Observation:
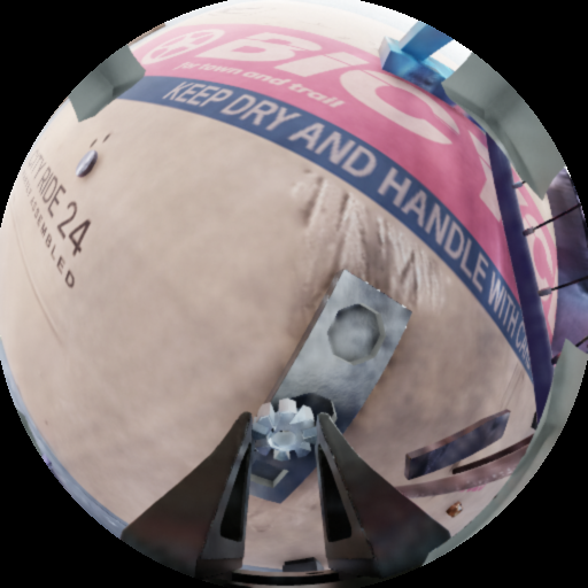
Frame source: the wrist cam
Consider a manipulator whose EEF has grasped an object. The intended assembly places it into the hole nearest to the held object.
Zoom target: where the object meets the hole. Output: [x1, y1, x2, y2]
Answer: [200, 300, 400, 500]
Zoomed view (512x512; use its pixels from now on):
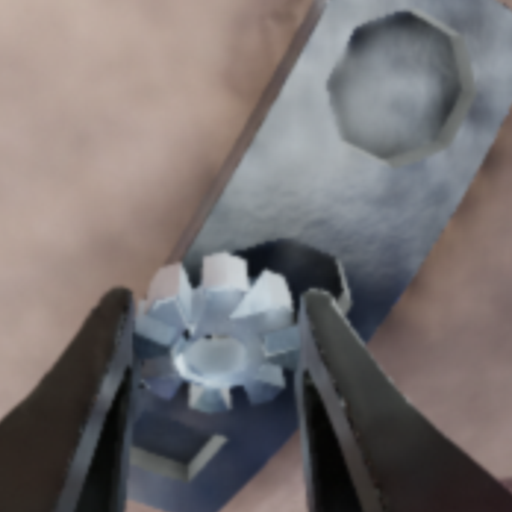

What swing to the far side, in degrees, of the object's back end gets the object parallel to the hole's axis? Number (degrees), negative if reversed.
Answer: -2.6

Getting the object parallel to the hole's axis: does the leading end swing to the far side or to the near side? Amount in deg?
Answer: far side, 2.6°

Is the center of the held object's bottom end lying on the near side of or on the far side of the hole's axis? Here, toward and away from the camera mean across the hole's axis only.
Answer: near side

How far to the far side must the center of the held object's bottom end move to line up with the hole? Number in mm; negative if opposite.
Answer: 4

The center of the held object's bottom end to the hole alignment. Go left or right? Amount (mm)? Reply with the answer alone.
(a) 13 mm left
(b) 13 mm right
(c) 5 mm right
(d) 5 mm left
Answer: b

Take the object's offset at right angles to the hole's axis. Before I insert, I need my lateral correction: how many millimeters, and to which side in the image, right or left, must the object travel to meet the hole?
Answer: 13 mm, right

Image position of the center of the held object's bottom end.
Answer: (216, 319)

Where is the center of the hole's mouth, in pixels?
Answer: (276, 304)

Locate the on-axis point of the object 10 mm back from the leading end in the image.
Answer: (217, 349)

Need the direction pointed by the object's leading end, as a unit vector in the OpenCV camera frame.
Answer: [-0.05, 0.00, 1.00]

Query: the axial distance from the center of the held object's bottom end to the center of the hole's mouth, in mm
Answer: 10 mm

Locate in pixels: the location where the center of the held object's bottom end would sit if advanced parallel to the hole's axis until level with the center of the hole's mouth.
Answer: (215, 296)

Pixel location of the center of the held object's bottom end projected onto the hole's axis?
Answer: (281, 328)

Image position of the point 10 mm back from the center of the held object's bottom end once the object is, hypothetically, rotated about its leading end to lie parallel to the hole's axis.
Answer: (217, 347)
